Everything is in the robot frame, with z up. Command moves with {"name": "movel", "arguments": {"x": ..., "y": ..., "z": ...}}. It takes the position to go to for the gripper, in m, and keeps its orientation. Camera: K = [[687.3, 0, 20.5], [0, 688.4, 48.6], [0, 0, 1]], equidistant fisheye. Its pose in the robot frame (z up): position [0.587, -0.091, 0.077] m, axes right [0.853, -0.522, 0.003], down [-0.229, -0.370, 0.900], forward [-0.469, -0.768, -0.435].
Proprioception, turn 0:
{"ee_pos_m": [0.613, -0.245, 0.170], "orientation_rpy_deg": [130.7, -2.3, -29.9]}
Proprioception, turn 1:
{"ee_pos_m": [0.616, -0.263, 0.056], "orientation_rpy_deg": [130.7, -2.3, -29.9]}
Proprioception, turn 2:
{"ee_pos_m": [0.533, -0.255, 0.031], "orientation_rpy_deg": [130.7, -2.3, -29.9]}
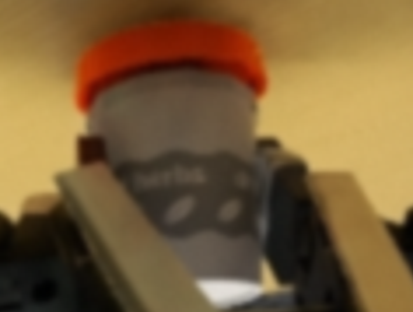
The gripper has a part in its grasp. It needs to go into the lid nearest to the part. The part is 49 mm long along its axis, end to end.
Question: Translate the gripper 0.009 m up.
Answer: {"name": "movel", "arguments": {"x": 0.533, "y": -0.255, "z": 0.040}}
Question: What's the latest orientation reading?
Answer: [130.7, -2.3, -29.9]
